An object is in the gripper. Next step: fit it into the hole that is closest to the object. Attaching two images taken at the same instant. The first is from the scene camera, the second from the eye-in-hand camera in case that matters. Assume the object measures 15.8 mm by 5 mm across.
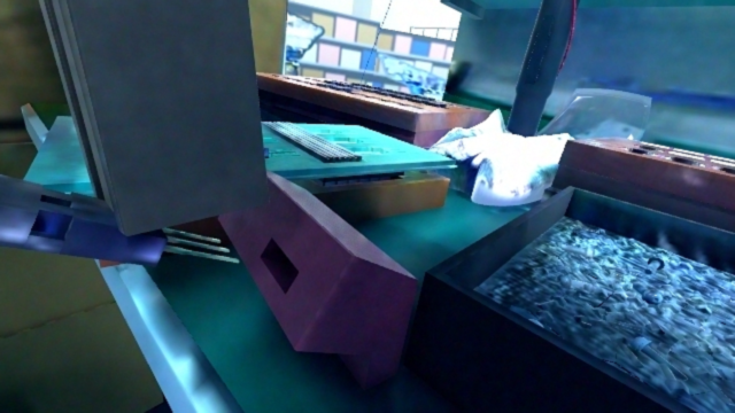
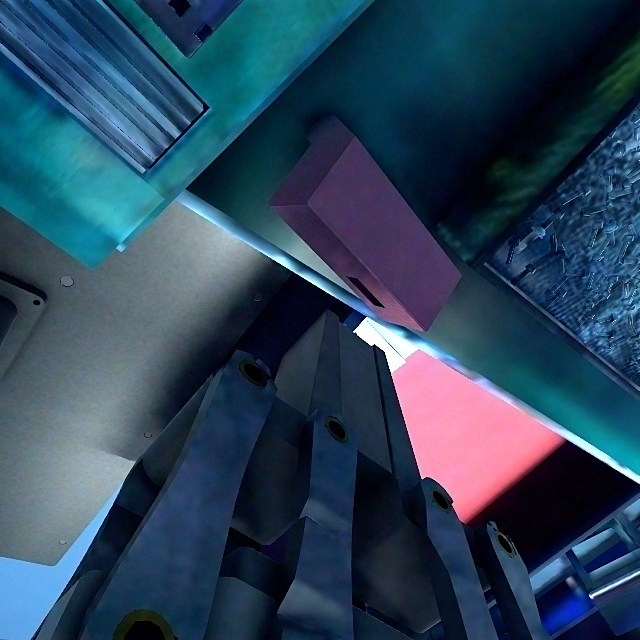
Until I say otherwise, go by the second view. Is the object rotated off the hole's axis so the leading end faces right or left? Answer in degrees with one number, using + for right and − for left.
0.7
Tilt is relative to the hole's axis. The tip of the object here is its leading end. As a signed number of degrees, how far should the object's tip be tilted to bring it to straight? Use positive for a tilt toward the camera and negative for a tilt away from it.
-4.3°
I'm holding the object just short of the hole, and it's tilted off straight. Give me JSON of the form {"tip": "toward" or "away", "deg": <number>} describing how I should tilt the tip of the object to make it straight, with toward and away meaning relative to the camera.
{"tip": "away", "deg": 4.3}
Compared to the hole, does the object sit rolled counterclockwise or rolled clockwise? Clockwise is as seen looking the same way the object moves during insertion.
Counterclockwise
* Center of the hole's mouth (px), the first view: (278, 263)
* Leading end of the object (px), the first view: (228, 250)
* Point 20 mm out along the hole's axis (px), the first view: (195, 240)
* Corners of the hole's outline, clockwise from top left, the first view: (271, 237), (299, 272), (285, 294), (260, 256)
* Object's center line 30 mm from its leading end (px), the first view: (35, 212)
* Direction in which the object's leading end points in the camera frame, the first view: [0.64, 0.28, 0.71]
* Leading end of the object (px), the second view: (345, 324)
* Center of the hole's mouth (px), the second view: (365, 292)
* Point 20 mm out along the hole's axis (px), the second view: (333, 340)
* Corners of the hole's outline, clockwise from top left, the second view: (345, 276), (356, 278), (385, 308), (374, 305)
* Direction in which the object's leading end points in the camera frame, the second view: [0.57, -0.81, 0.13]
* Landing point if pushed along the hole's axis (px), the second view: (366, 292)
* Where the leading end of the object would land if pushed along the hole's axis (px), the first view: (278, 264)
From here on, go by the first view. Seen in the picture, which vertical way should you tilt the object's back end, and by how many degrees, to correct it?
Up, 4.3°
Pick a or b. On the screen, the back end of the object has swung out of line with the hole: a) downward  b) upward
a
